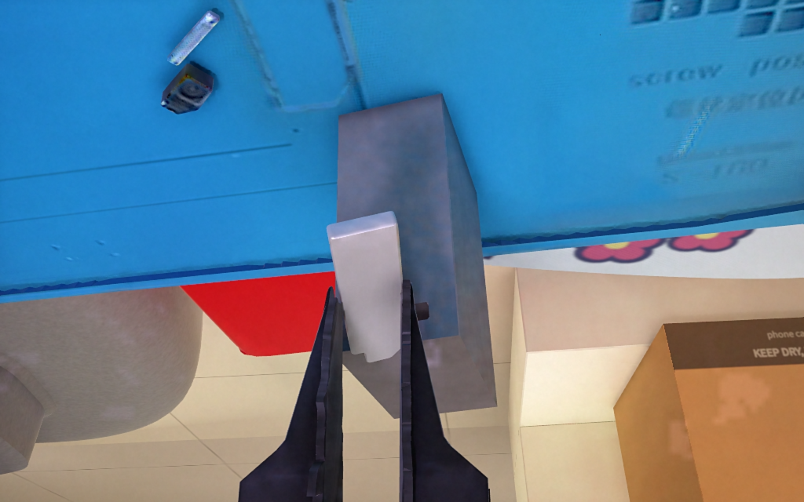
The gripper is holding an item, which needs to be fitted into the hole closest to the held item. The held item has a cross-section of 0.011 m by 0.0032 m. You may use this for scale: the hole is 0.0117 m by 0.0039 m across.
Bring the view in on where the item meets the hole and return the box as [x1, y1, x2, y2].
[210, 212, 500, 502]
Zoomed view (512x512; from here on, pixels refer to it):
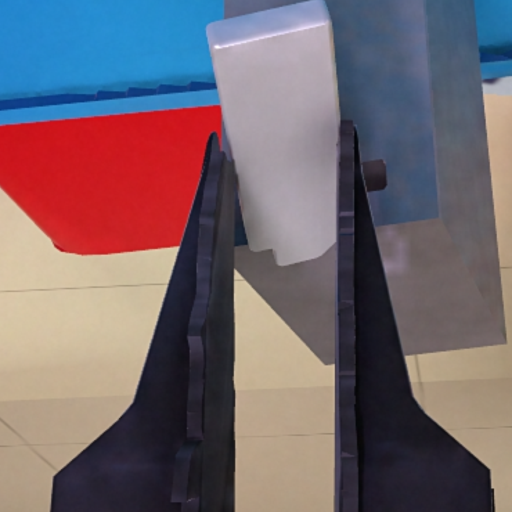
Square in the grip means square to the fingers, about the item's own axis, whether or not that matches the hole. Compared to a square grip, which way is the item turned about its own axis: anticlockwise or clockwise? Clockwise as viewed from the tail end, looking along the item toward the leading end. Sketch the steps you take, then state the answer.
Across its leading end, its midline runs from (274, 257) to (329, 243)
Square in the fingers, that would run from (273, 251) to (330, 249)
So it's rolled about 15° anticlockwise
Answer: anticlockwise
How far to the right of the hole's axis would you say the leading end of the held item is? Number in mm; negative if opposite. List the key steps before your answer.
Leading end at (301, 250), hole at (337, 181)
Gap along the axis ≈ 3.9 mm
Pushed straight in, it lands at (312, 263)
Its miss has a component of 24.9 px to the left
Scale that way ≈ 8.43 px/mm
Offset = 24.9 / 8.43 = 3.0 mm
Answer: -3.0
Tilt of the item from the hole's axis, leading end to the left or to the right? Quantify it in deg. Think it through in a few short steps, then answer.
Leading end at (301, 250)
30 mm back along its center line: (277, 77)
If it were straight, that would be at (205, 128)
The difference has a component of 66.6 px to the right
At about 10.33 px/mm, that's 66.6 / 10.33 = 6.4 mm
Its tail end leans asin(6.4 / 30) = 12° that way, so its leading end points to the left
Answer: 12° left
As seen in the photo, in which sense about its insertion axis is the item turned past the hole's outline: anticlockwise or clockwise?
anticlockwise
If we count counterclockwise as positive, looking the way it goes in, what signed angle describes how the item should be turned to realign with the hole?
-14°
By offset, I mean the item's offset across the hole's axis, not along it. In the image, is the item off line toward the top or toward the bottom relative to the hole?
Toward the bottom
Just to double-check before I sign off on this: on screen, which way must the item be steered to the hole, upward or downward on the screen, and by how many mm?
Upward, 9.9 mm
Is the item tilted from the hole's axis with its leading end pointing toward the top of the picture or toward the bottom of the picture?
down
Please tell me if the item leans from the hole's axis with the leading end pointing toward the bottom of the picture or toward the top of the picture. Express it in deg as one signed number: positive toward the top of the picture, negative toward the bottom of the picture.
-10
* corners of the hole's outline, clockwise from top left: (289, 173), (385, 158), (387, 189), (289, 203)
